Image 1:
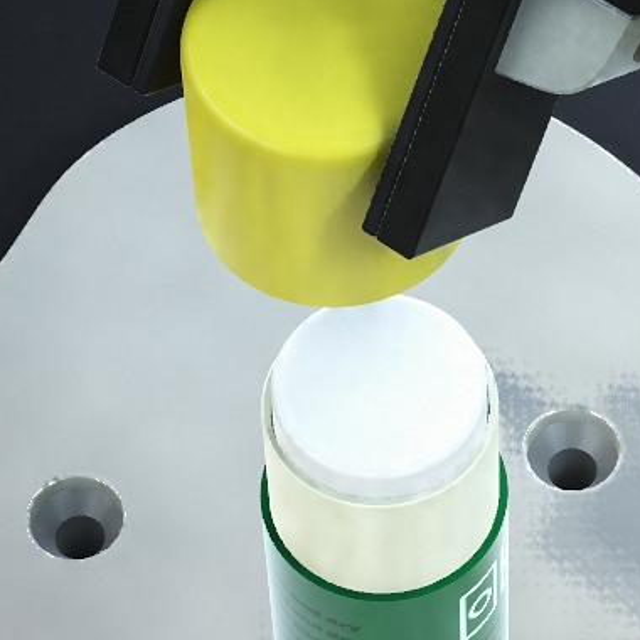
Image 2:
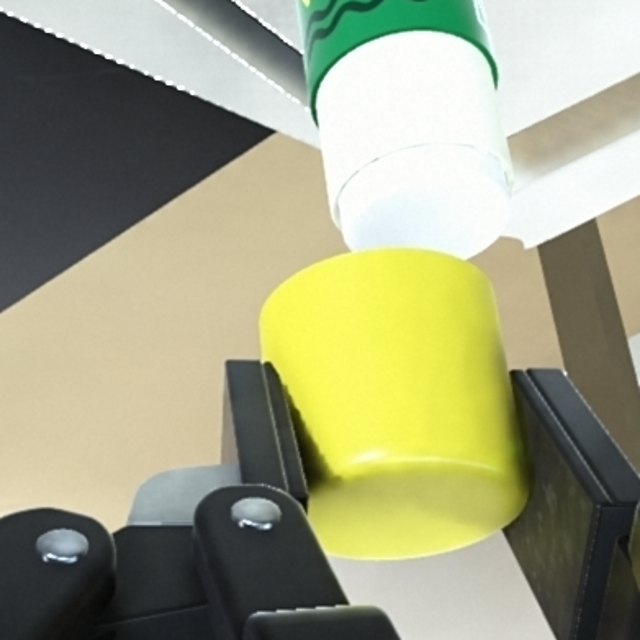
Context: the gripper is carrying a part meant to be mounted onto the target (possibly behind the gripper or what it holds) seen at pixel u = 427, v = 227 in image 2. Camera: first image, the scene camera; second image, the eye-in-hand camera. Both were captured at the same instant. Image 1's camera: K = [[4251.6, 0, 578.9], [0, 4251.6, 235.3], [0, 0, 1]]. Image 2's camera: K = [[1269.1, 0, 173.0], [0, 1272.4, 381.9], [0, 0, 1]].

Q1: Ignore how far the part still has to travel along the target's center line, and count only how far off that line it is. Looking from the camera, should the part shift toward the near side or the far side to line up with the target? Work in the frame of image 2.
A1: Far side
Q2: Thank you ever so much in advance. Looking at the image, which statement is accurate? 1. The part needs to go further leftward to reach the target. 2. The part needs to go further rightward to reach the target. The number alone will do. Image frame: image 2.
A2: 2
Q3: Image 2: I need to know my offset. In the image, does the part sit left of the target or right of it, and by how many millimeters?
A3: Left of it, 8.9 mm
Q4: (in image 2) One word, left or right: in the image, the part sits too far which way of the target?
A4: left
